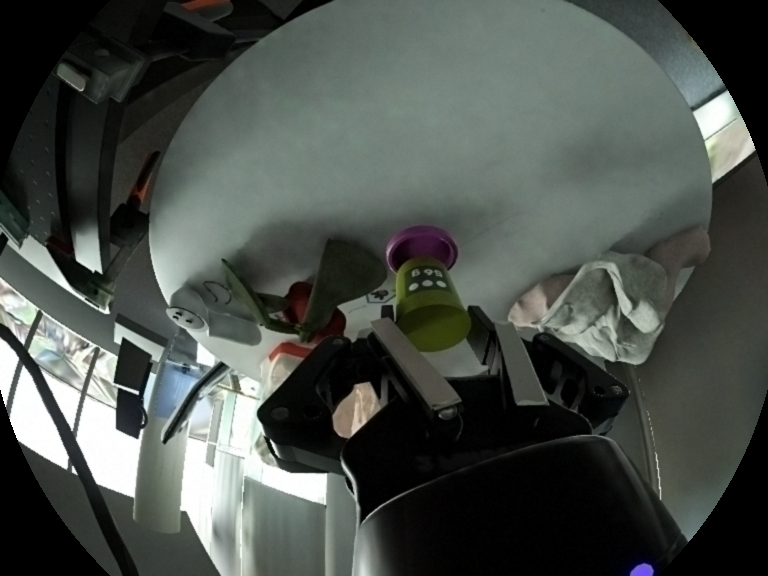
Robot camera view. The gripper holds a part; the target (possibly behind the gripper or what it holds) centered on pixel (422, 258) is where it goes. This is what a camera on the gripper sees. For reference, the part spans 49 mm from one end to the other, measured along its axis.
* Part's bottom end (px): [422, 276]
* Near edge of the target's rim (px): [420, 236]
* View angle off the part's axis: 42°
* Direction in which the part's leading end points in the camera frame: [0.00, -0.69, 0.72]
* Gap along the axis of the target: 5.0 mm
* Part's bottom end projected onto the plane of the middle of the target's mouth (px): [421, 270]
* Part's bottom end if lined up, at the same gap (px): [423, 263]
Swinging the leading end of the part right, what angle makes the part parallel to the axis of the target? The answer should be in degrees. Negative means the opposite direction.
2
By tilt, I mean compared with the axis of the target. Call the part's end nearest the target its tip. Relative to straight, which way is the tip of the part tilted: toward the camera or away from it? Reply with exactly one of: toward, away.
away
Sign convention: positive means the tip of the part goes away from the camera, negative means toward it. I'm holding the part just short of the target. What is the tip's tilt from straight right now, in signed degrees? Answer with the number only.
9
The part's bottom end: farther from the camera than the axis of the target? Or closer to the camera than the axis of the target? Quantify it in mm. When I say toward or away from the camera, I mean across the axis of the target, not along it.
Farther, 12.8 mm
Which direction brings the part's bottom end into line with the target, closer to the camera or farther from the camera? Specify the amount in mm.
Closer, 12.8 mm
